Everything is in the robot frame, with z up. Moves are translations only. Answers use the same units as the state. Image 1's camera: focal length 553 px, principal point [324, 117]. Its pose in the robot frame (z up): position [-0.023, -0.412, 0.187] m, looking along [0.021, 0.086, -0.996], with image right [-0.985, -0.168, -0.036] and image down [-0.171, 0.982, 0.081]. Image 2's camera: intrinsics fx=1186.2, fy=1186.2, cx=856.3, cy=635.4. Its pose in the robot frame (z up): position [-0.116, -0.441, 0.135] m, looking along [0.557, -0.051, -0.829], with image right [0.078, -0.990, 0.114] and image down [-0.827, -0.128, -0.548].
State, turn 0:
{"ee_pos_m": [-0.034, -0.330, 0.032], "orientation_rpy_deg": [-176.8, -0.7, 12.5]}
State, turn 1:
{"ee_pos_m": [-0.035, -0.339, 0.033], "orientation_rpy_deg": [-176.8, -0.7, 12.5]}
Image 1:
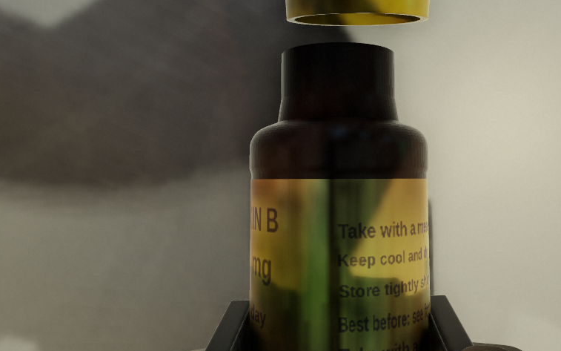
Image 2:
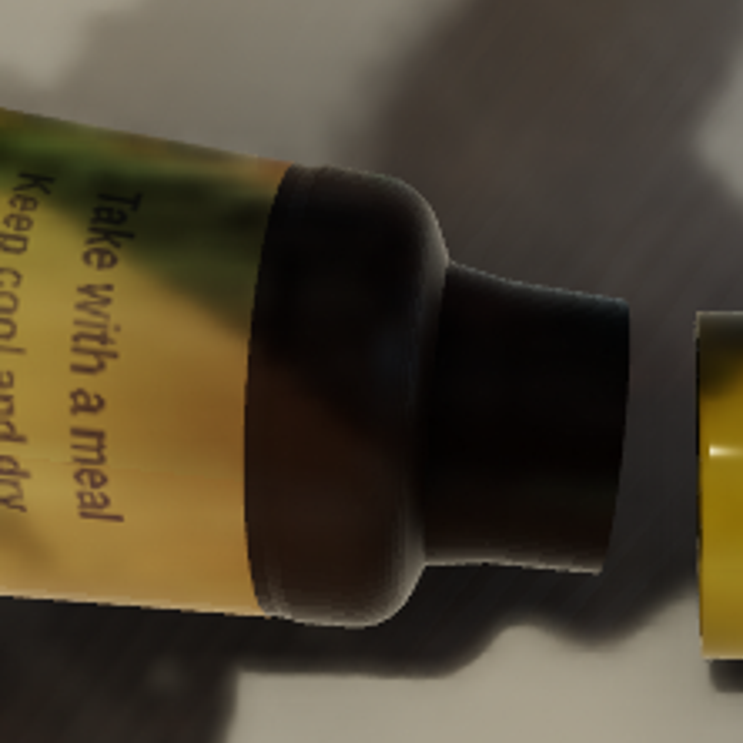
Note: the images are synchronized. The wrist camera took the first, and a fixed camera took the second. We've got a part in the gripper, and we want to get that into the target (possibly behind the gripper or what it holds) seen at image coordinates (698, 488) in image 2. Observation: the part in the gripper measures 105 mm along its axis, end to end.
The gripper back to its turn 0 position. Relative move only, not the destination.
[0.001, 0.009, -0.001]
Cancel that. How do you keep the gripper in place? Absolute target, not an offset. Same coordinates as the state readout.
[-0.035, -0.339, 0.033]
